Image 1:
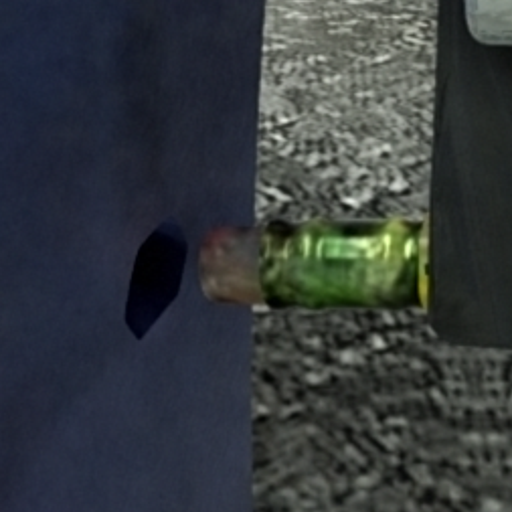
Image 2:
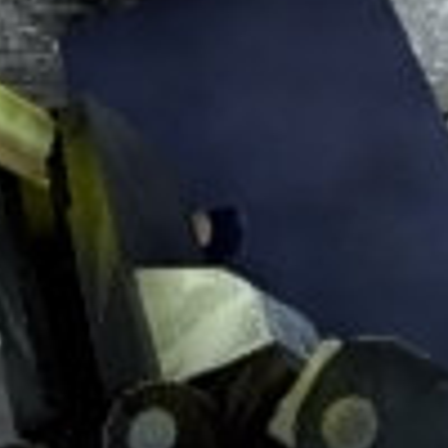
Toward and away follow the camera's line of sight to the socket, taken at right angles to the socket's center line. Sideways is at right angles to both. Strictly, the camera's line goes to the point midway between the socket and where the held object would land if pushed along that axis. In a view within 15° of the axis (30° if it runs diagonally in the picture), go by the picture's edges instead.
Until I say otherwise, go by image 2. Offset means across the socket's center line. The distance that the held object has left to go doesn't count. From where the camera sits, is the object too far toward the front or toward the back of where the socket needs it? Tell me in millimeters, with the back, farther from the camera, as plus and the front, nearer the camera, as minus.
-1.2 mm
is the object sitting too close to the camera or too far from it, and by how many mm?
too close to the camera, 1.2 mm
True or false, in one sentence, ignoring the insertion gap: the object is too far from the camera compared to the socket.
False, it is not too far from the camera.
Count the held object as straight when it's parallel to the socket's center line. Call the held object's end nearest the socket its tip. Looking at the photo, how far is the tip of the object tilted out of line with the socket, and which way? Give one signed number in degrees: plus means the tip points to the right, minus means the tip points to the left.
13°
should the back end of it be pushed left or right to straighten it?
right
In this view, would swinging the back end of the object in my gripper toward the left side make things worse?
Yes
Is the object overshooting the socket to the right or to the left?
left
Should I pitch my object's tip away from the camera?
No.
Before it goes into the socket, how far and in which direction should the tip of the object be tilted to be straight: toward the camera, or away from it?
9° toward the camera
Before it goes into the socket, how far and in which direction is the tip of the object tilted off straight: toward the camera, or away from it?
9° away from the camera
